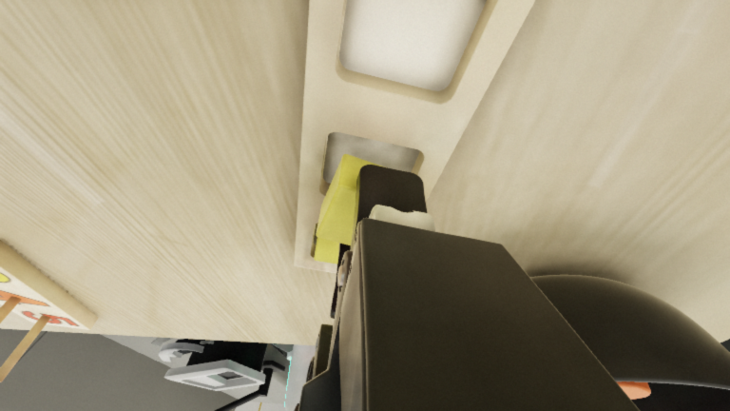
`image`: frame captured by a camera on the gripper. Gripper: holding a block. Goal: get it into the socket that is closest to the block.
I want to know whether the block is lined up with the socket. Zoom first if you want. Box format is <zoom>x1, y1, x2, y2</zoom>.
<zoom>270, 110, 450, 290</zoom>
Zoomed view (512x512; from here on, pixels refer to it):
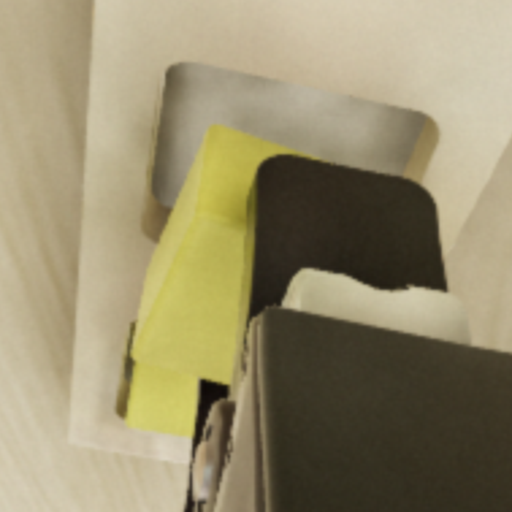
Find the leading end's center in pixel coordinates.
[277, 231]
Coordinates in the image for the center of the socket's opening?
[280, 185]
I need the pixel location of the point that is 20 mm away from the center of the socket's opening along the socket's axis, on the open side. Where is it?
[270, 296]
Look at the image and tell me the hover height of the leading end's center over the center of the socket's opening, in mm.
1 mm
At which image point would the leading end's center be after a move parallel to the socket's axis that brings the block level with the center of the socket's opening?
[278, 224]
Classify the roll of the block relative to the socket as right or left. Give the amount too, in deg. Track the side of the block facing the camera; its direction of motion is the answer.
right, 9.7°
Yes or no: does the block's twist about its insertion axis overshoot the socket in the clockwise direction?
Yes
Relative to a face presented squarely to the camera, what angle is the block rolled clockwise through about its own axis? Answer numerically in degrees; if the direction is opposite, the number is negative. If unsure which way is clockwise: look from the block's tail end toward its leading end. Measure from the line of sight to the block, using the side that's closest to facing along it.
+19.7
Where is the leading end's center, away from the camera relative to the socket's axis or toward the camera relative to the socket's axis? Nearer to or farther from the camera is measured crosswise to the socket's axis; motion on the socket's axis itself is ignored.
away
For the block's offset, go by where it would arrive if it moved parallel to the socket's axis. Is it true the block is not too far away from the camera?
No
